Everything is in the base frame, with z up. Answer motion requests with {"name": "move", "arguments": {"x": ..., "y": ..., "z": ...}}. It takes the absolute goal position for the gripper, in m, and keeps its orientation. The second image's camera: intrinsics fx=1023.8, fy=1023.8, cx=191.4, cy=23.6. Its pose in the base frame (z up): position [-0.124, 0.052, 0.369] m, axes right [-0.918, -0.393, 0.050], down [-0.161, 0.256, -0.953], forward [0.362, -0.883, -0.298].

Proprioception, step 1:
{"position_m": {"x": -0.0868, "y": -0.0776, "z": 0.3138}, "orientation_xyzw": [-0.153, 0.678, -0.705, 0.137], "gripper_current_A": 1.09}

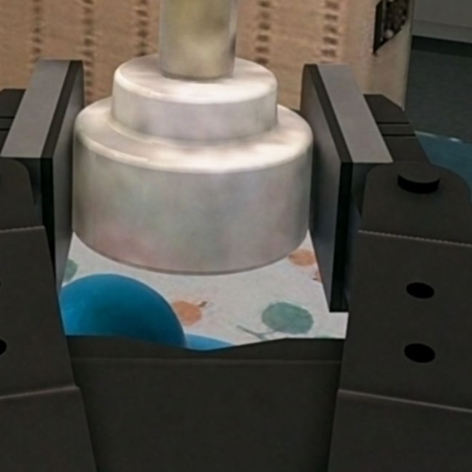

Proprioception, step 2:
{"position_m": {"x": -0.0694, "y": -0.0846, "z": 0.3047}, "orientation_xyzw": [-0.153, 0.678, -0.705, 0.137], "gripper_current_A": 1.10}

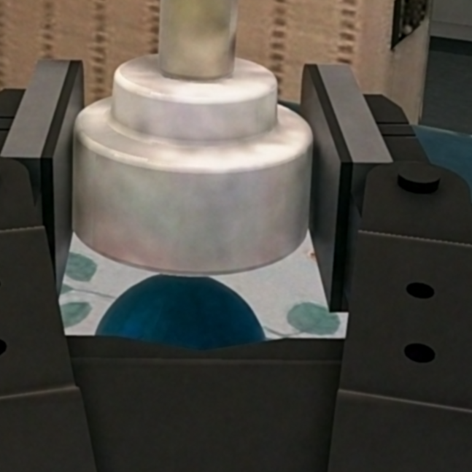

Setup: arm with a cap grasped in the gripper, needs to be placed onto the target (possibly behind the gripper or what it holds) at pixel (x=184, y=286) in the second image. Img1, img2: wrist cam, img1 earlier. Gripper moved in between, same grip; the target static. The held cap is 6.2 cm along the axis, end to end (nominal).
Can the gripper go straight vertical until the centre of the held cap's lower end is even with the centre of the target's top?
{"name": "move", "arguments": {"x": -0.0694, "y": -0.0846, "z": 0.2911}}
